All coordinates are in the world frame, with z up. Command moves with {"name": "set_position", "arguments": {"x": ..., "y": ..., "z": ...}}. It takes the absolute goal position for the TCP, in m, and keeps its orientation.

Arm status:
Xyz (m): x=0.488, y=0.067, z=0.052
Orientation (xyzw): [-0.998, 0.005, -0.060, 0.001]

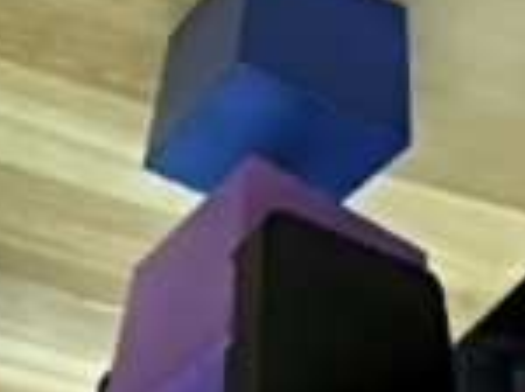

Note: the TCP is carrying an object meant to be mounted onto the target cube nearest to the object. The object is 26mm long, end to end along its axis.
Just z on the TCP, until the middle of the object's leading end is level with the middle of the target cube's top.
{"name": "set_position", "arguments": {"x": 0.488, "y": 0.067, "z": 0.037}}

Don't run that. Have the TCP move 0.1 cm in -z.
{"name": "set_position", "arguments": {"x": 0.488, "y": 0.067, "z": 0.051}}

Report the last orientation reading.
[-0.998, 0.005, -0.060, 0.001]
